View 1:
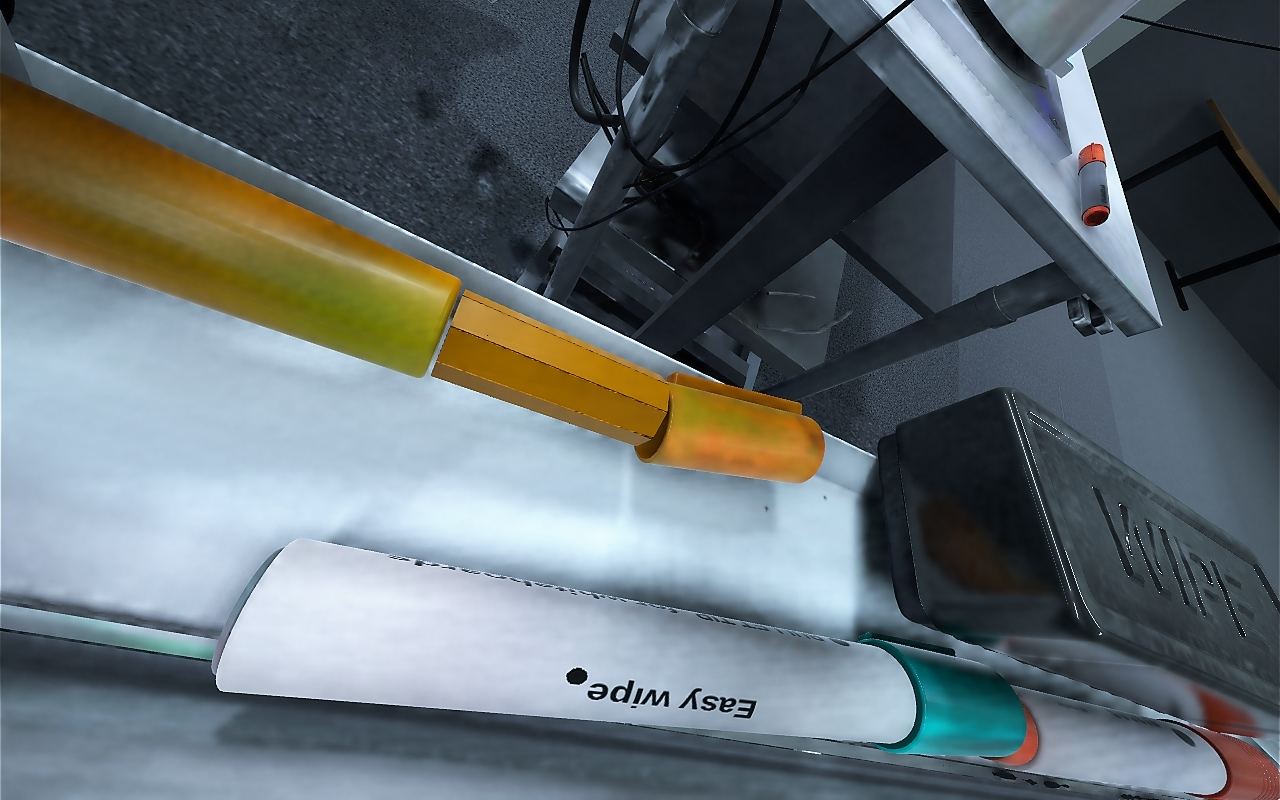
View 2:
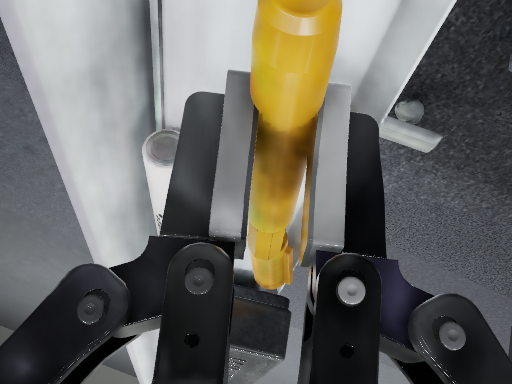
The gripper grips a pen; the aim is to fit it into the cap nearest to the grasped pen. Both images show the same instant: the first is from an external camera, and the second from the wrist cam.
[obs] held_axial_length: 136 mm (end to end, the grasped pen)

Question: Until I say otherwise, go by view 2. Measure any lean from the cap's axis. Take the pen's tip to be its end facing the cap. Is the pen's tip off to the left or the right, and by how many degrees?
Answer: The left, 4°
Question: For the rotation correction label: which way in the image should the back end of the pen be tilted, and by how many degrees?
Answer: Left, 4°
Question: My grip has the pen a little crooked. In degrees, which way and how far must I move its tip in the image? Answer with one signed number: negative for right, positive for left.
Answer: -4°
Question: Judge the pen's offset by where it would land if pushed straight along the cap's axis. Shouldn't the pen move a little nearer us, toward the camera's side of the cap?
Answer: No
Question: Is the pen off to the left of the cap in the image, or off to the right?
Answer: It's off to the left.
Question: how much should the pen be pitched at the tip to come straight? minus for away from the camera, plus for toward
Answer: +8°
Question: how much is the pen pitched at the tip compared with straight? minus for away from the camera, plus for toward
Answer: -8°
